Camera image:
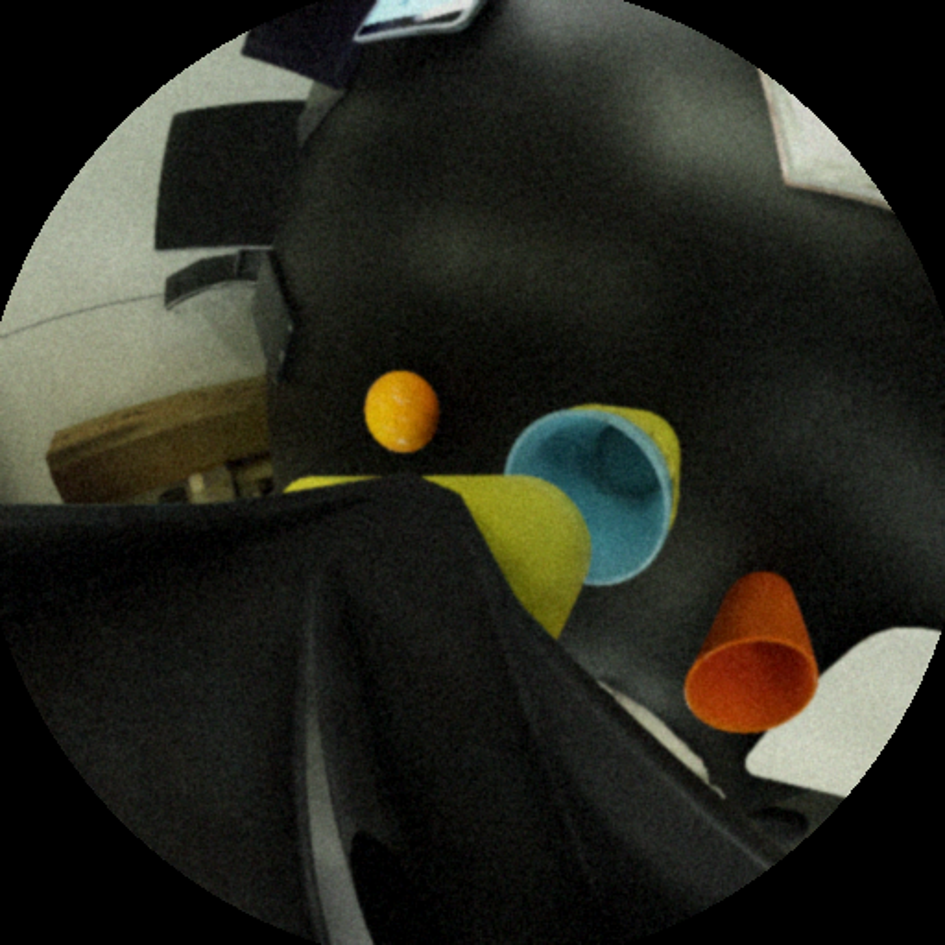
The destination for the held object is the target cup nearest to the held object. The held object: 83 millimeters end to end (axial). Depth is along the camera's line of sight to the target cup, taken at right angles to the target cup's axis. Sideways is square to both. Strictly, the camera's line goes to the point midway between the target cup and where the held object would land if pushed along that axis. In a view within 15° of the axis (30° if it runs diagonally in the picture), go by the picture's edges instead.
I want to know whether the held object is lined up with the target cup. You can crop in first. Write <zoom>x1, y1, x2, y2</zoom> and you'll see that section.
<zoom>360, 320, 730, 690</zoom>
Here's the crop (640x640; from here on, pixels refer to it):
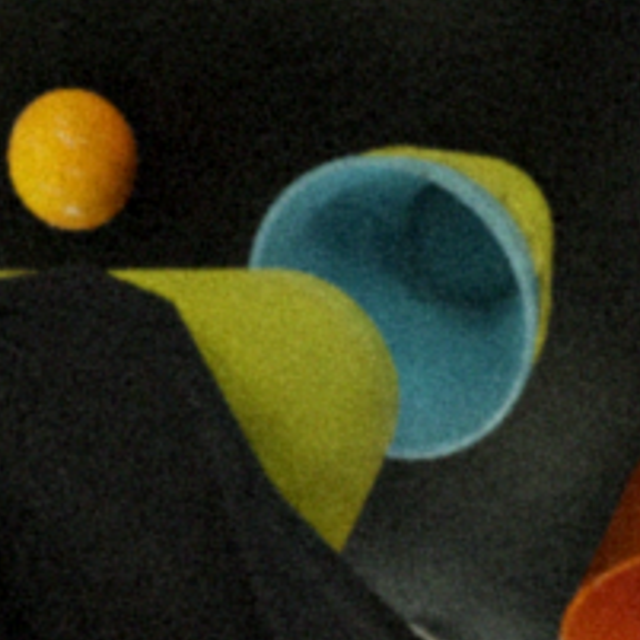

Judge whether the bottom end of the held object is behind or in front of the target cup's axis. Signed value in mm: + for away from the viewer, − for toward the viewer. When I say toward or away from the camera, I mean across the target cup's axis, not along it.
15.5

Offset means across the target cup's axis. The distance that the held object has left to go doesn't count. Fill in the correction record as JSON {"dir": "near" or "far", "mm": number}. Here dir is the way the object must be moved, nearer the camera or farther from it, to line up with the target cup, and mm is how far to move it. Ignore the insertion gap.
{"dir": "near", "mm": 15.5}
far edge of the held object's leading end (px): (215, 438)
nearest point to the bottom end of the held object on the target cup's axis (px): (330, 356)
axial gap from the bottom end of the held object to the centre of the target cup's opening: 22.8 mm
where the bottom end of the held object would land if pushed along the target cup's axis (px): (335, 349)
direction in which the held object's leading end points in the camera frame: [0.60, -0.14, 0.79]
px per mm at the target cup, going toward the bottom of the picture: 4.1
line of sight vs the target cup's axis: 33°
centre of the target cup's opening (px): (377, 319)

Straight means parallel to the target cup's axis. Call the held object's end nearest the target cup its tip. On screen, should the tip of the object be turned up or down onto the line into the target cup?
up

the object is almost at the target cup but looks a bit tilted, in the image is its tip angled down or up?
its tip is angled down.
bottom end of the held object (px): (286, 386)
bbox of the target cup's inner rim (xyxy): [256, 166, 524, 452]

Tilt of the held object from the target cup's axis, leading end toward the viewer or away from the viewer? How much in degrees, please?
away, 9°

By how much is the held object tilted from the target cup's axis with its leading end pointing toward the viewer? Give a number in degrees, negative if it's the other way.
-9
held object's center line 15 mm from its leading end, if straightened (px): (247, 416)
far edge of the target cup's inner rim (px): (289, 388)
